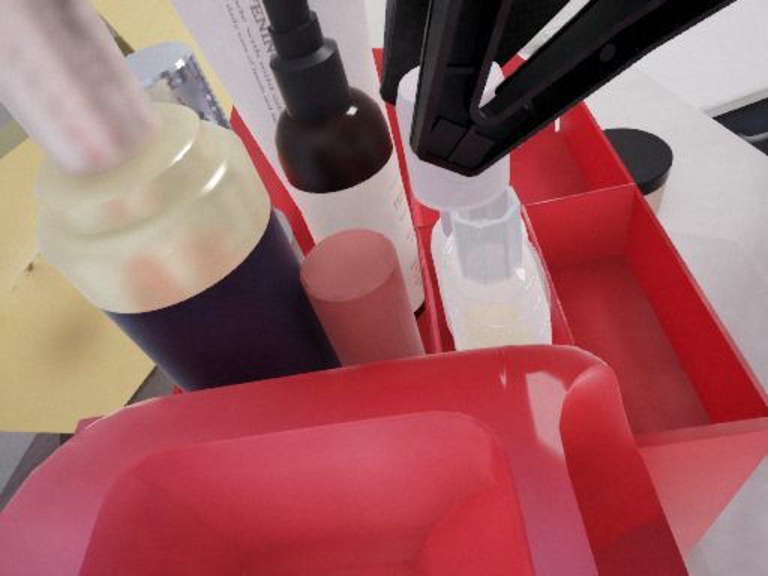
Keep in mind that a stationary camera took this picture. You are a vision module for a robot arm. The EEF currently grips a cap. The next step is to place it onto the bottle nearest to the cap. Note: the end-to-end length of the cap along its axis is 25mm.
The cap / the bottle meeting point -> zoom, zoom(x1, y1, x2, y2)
zoom(370, 100, 560, 290)
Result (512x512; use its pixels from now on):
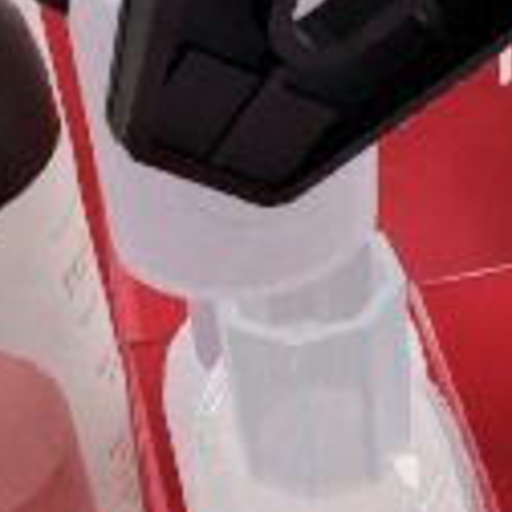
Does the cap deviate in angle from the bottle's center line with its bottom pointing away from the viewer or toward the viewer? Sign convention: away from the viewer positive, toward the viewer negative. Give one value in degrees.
-2
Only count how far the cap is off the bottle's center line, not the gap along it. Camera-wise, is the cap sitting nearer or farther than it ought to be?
nearer
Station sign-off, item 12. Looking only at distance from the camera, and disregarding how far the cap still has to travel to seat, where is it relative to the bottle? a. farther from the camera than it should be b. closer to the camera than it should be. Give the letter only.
b
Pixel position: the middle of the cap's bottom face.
(241, 218)
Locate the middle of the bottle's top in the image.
(306, 278)
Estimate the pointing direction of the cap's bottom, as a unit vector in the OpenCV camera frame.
[0.19, 0.68, 0.71]
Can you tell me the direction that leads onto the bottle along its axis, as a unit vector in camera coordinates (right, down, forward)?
[0.22, 0.65, 0.73]
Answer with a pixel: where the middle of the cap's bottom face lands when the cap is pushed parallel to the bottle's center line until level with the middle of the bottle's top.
(254, 309)
